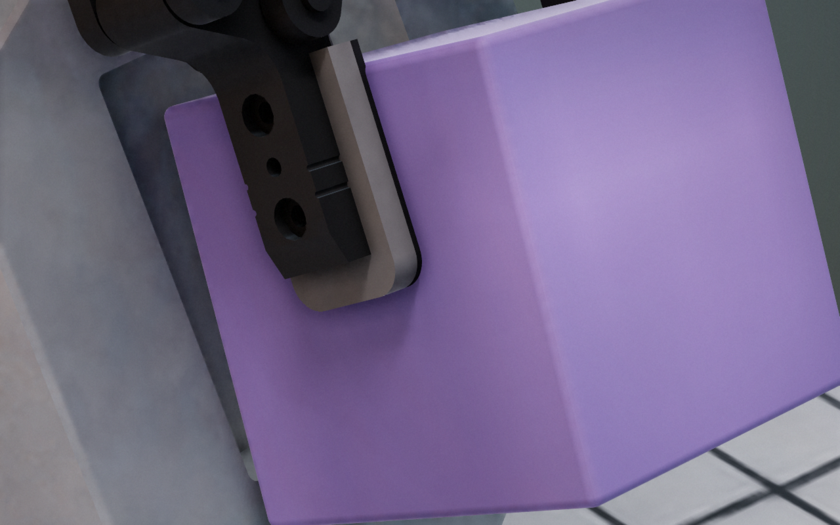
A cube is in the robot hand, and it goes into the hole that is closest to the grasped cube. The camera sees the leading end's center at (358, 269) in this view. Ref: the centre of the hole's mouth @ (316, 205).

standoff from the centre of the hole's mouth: 7.6 mm
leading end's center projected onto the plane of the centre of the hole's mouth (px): (327, 274)

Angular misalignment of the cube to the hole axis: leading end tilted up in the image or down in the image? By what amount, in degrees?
up, 0.6°

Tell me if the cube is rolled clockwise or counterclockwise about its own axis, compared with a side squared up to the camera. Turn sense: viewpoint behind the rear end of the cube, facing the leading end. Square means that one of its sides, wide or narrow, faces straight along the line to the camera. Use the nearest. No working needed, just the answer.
counterclockwise

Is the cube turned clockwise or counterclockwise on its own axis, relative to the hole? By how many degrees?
clockwise, 7.9°

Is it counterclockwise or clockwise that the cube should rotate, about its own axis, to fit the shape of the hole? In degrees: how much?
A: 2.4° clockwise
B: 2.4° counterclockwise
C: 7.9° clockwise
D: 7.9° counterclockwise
D

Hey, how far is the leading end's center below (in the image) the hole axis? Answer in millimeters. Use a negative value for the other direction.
12.0

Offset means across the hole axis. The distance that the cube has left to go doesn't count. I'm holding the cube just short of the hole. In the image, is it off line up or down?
down
